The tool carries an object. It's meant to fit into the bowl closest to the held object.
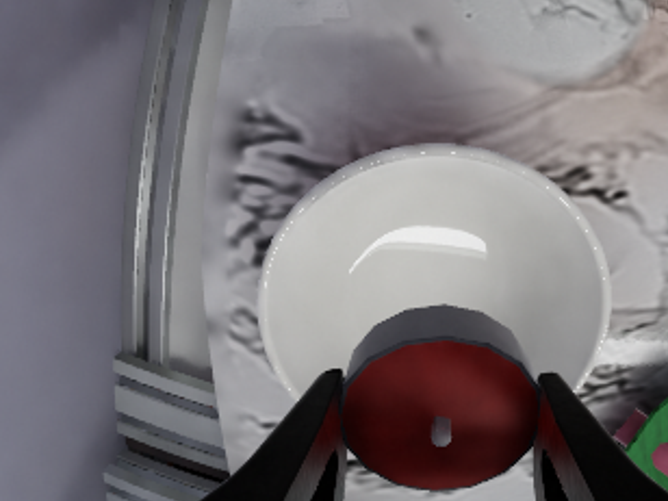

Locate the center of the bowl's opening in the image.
(436, 325)
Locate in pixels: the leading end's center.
(439, 384)
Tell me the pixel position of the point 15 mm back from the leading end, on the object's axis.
(440, 426)
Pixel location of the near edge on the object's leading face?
(431, 303)
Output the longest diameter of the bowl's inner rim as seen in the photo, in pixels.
338
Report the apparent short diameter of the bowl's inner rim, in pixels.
299
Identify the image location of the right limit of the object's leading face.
(531, 374)
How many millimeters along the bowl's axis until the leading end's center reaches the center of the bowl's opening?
58.3 mm
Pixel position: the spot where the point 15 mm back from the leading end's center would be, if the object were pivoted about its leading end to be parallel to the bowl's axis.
(442, 425)
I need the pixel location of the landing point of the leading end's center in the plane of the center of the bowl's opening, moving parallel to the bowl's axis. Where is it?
(430, 287)
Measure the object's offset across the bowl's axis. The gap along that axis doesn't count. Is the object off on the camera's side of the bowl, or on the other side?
the camera's side
